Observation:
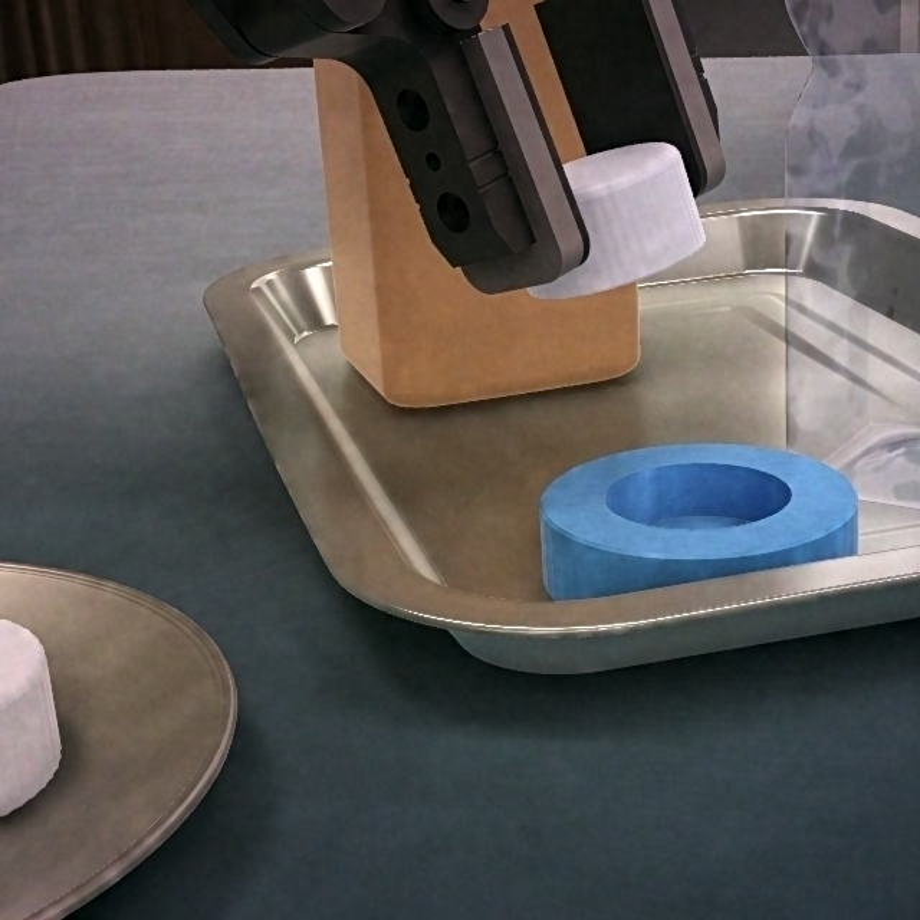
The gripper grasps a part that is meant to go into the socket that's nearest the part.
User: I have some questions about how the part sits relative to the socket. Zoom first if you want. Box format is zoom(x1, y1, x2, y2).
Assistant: zoom(360, 130, 880, 650)
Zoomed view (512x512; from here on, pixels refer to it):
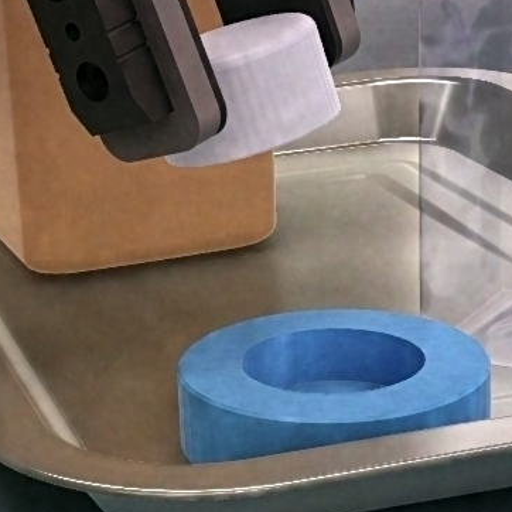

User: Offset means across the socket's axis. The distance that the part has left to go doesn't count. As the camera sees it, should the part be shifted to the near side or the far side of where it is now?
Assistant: the near side

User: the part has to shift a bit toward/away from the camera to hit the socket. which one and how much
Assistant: toward, 4.2 mm

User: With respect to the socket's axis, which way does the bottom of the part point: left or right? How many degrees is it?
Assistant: Right, 14°
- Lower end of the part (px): [252, 134]
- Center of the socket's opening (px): [332, 359]
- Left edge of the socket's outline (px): [240, 362]
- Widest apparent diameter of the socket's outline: 185 px
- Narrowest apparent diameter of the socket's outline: 65 px
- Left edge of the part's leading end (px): [166, 159]
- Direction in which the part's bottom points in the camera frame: [0.30, 0.91, 0.29]
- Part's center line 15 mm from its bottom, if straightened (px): [249, 42]
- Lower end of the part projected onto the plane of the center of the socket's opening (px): [261, 352]
